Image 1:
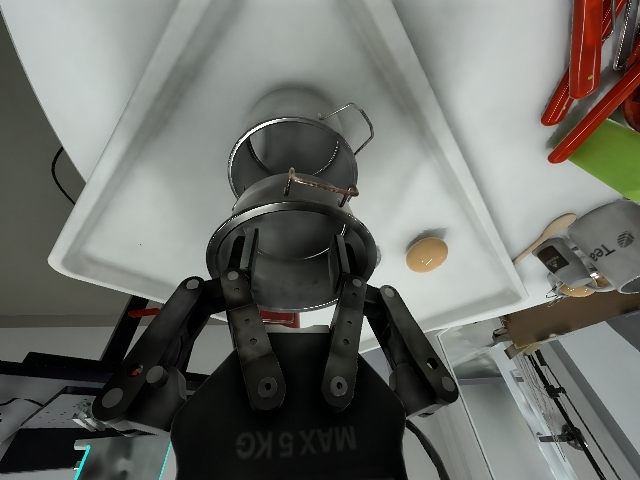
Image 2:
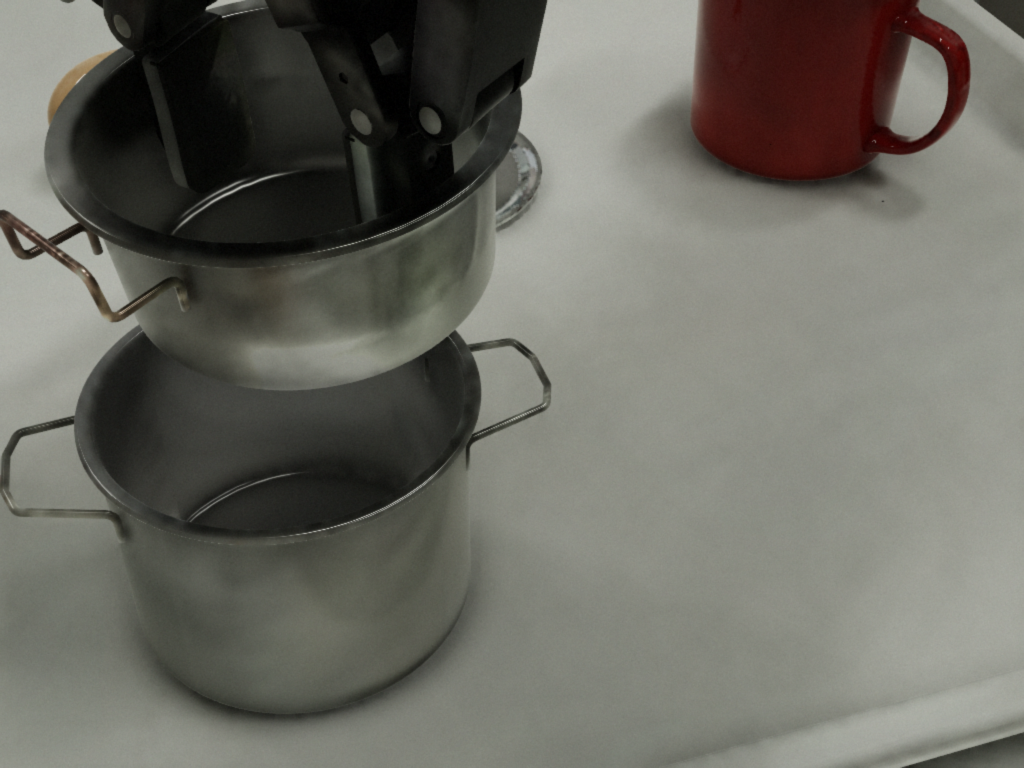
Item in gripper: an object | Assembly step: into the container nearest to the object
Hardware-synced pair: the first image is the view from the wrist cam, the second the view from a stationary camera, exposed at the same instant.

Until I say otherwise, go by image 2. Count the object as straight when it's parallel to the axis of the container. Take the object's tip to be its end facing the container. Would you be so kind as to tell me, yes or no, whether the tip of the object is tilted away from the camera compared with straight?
Yes
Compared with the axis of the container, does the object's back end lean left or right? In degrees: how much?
left, 4 degrees
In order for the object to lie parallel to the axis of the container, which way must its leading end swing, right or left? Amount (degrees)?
left, 4 degrees
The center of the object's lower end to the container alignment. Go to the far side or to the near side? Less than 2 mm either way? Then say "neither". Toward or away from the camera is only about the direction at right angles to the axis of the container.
near side
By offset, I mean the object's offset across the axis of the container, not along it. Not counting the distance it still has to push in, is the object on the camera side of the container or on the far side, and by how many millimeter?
On the far side, 13.6 mm.
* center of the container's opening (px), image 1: (294,183)
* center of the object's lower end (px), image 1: (294,223)
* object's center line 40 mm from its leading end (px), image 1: (294,264)
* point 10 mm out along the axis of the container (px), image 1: (294,191)
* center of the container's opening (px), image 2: (280,392)
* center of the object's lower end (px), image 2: (315,271)
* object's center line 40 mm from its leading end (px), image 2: (288,129)
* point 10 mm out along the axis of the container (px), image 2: (275,360)
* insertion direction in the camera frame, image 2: [0.00, 0.76, 0.65]
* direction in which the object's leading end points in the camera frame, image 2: [0.05, 0.71, 0.70]
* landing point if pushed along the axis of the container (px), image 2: (325,351)
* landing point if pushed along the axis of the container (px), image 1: (294,202)
